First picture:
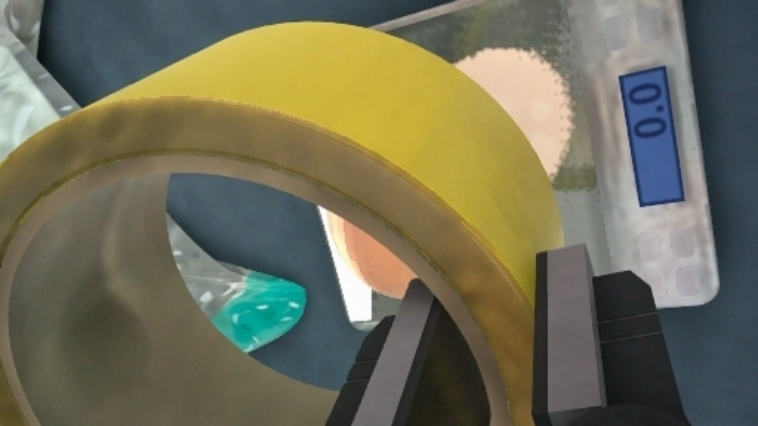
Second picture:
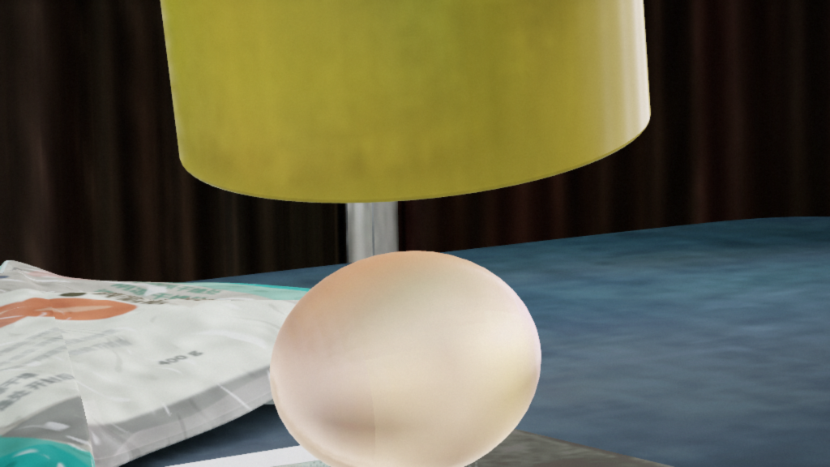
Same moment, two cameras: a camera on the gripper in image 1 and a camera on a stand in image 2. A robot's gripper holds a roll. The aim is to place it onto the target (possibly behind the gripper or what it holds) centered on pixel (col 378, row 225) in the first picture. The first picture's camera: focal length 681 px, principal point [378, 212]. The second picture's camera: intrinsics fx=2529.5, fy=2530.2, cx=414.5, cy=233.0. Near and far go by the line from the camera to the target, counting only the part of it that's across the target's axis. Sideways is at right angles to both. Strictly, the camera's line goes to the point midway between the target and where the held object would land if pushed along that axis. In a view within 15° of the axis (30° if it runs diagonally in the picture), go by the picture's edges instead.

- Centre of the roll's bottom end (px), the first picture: [331, 251]
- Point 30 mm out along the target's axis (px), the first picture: [326, 269]
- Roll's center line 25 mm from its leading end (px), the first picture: [293, 312]
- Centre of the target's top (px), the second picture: [407, 253]
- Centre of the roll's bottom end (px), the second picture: [414, 132]
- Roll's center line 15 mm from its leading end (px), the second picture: [408, 65]
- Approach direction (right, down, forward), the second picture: [0.03, 0.99, 0.12]
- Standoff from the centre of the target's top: 26 mm
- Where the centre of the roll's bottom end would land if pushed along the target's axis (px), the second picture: [418, 252]
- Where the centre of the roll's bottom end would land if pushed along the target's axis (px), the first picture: [376, 214]

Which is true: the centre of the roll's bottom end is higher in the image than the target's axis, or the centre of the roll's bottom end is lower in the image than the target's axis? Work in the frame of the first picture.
Higher

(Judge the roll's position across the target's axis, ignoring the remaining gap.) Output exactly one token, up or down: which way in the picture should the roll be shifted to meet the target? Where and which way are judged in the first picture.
down

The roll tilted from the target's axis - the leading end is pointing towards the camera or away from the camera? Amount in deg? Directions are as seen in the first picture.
2° away

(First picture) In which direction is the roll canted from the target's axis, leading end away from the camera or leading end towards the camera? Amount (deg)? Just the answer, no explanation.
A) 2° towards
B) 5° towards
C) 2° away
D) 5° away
C

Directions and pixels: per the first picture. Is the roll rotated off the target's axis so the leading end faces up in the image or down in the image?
Up

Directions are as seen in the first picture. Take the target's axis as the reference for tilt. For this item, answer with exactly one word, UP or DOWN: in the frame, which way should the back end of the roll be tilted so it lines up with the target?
UP

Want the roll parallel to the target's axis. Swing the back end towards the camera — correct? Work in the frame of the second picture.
No

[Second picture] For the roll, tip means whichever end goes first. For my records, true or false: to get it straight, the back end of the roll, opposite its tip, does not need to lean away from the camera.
False
